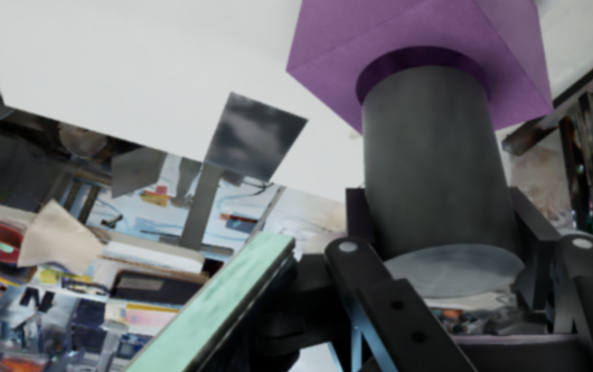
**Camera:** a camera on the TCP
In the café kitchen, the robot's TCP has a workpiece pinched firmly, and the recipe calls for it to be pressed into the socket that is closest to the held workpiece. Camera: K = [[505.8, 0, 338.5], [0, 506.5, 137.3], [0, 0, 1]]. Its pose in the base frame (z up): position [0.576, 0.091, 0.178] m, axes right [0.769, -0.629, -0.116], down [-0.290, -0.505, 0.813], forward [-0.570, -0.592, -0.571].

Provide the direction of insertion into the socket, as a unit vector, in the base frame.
[0.00, 0.00, -1.00]
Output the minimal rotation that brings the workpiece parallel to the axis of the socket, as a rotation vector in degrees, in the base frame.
[-4, -6, 0]
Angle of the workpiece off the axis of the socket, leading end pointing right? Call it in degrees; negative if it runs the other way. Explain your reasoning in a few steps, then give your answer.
Leading end at [423, 106]
50 mm back along its center line: [441, 236]
If it were straight, that would be at [419, 235]
The difference has a component of 21.6 px right
At about 3.39 px/mm, that's 21.6 / 3.39 = 6.4 mm
Its tail end leans asin(6.4 / 50) = 7° that way, so its leading end points left
So: -7
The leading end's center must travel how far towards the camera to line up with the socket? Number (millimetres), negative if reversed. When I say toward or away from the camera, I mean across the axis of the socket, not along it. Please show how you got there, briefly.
Leading end at [423, 106], socket at [422, 94]
Gap along the axis ≈ 3.4 mm
Pushed straight in, it lands at [423, 99]
Its miss has a component of 5.0 px farther from the camera
Scale that way ≈ 1.8 px/mm
Offset = 5.0 / 1.8 = 2.8 mm
So: +2.8
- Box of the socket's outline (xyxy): [355, 45, 491, 133]
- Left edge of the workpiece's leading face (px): [362, 111]
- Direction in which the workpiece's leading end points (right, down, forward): [-0.01, -0.81, 0.58]
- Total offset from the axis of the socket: 2.8 mm
